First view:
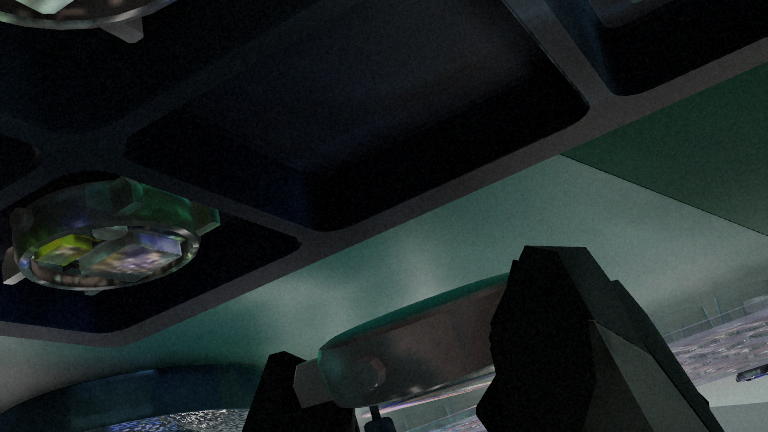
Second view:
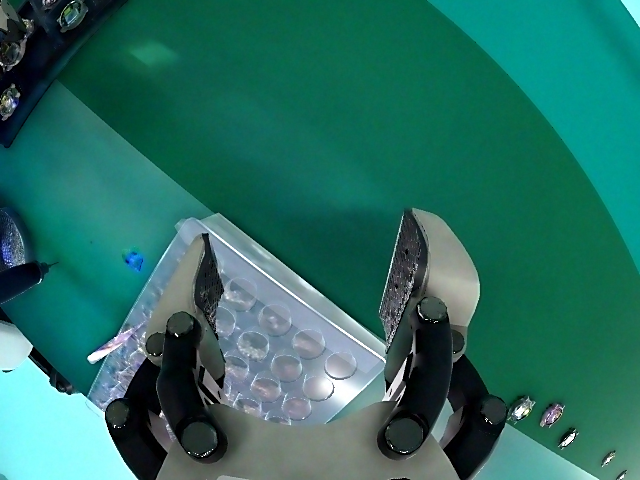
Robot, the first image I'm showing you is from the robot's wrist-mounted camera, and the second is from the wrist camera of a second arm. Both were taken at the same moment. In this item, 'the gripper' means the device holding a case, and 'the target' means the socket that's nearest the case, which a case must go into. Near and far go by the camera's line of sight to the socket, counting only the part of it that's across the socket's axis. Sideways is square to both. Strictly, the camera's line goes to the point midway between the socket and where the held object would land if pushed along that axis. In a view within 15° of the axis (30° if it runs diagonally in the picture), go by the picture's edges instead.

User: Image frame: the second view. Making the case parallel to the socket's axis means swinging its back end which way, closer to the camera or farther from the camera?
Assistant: farther
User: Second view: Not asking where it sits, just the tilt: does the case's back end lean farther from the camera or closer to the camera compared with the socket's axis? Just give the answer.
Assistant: closer
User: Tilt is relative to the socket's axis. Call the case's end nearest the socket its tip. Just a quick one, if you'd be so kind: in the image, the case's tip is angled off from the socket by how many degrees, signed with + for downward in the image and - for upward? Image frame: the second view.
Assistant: -10°
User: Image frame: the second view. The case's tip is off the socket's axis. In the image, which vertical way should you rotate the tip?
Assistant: Down
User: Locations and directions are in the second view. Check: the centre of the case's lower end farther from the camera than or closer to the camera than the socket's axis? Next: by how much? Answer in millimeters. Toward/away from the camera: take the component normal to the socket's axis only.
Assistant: 0 mm
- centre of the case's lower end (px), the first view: (423, 305)
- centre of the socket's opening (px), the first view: (376, 130)
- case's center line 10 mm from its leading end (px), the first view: (445, 365)
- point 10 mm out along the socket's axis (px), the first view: (390, 181)
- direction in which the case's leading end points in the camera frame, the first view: [-0.34, -0.94, 0.06]
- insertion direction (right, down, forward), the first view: [-0.23, -0.90, 0.38]
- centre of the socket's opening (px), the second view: (32, 56)
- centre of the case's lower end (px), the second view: (14, 50)
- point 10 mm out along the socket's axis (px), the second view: (27, 54)
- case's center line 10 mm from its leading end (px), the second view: (9, 49)
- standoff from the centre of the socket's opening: 32 mm
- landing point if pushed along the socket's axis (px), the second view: (32, 56)
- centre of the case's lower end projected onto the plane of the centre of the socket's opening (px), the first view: (376, 129)
